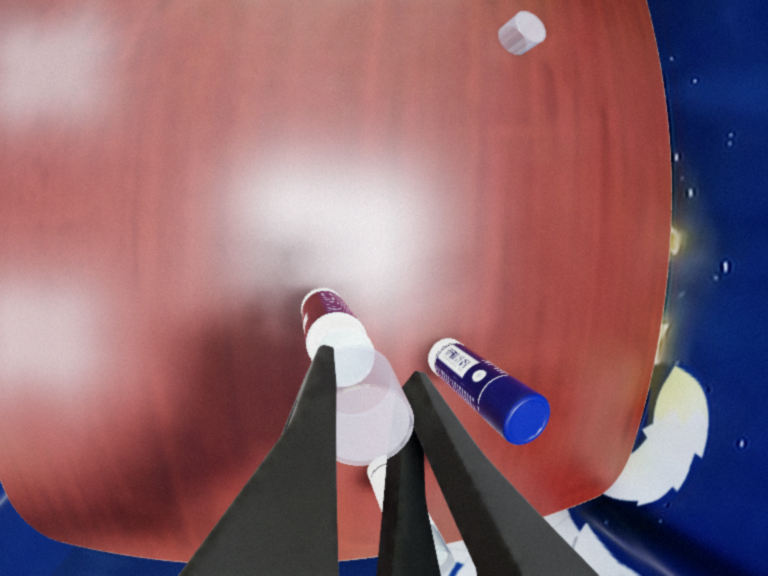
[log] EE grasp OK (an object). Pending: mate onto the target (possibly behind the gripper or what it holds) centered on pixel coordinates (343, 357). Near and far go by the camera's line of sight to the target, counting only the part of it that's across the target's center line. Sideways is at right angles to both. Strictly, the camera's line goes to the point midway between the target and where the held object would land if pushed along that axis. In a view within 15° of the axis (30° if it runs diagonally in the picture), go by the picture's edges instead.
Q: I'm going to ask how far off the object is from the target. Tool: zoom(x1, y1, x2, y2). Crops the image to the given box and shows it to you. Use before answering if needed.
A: zoom(250, 290, 440, 480)
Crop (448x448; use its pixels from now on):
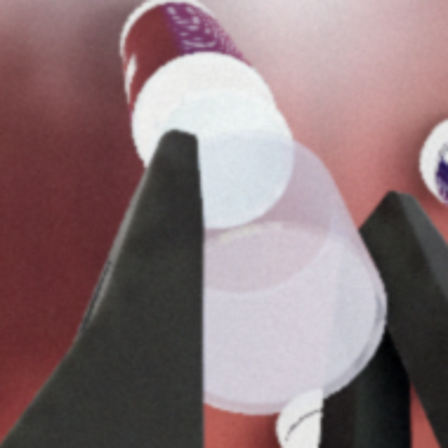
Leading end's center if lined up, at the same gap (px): (241, 206)
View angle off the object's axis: 29.2°
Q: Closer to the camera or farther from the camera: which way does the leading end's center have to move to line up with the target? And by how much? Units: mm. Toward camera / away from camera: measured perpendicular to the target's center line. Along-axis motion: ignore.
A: 2 mm closer
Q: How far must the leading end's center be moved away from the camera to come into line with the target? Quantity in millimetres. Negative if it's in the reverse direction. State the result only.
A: -2
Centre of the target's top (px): (221, 160)
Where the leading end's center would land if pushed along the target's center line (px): (223, 170)
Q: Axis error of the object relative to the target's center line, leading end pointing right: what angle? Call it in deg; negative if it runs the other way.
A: 4.8
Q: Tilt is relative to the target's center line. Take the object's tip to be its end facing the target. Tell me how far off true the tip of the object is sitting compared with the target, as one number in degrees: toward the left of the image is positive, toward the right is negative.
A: -4.8°
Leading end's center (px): (244, 218)
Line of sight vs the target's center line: 20.1°
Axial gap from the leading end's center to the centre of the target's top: 19 mm
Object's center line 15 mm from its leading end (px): (259, 279)
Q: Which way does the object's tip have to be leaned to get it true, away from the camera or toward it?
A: Away
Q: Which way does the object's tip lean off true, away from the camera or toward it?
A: Toward
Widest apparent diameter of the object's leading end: 194 px
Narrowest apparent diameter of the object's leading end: 168 px
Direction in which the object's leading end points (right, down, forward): [-0.19, -0.25, 0.95]
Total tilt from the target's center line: 6.7°
